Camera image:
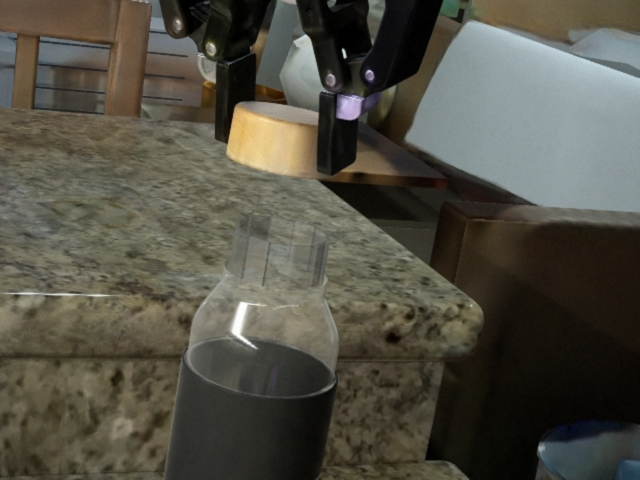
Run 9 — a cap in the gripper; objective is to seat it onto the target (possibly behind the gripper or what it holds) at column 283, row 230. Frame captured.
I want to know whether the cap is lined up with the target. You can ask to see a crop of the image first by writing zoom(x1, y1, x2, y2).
zoom(130, 40, 370, 280)
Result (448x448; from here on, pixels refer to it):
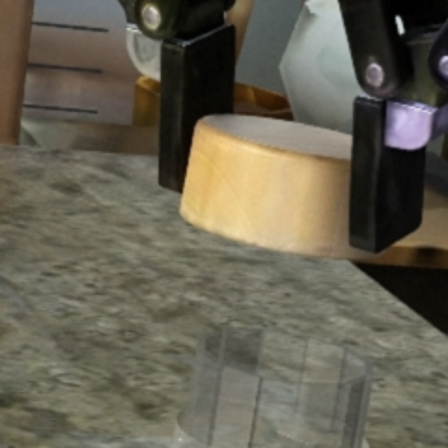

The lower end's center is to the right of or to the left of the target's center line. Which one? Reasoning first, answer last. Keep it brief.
Lower end at [282, 233], target at [285, 355]
Gap along the axis ≈ 27.7 mm
Pushed straight on, it lands at [264, 344]
Its miss has a component of 22.9 px to the left
Scale that way ≈ 4.21 px/mm
Offset = 22.9 / 4.21 = 5.4 mm
=> Left

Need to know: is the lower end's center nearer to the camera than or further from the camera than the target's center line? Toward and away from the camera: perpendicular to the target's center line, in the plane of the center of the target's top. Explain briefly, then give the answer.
Lower end at [282, 233], target at [285, 355]
Gap along the axis ≈ 27.7 mm
Pushed straight on, it lands at [264, 344]
Its miss has a component of 7.7 px further from the camera
Scale that way ≈ 1.17 px/mm
Offset = 7.7 / 1.17 = 6.6 mm
=> Further

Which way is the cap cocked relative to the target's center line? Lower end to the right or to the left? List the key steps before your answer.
Lower end at [282, 233]
20 mm back along its center line: [298, 150]
If it were straight, that would be at [296, 150]
The difference has a component of 2.3 px to the right
At about 4.28 px/mm, that's 2.3 / 4.28 = 0.5 mm
Its top leans asin(0.5 / 20) = 1° that way, so its lower end points to the left
=> Left

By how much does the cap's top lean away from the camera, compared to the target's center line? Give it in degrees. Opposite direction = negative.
3

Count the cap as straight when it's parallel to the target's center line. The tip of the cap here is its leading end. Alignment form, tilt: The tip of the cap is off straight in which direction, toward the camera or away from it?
The tip is off straight by 3° toward the camera.

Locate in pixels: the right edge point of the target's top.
[375, 370]

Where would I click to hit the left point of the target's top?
[195, 340]

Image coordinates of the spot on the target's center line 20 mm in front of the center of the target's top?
[299, 274]

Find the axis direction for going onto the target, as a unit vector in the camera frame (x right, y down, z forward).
[-0.17, 0.95, 0.28]

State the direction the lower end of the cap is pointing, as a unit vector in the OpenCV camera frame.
[-0.19, 0.95, 0.23]

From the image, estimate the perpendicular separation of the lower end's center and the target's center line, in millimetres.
8.5 mm
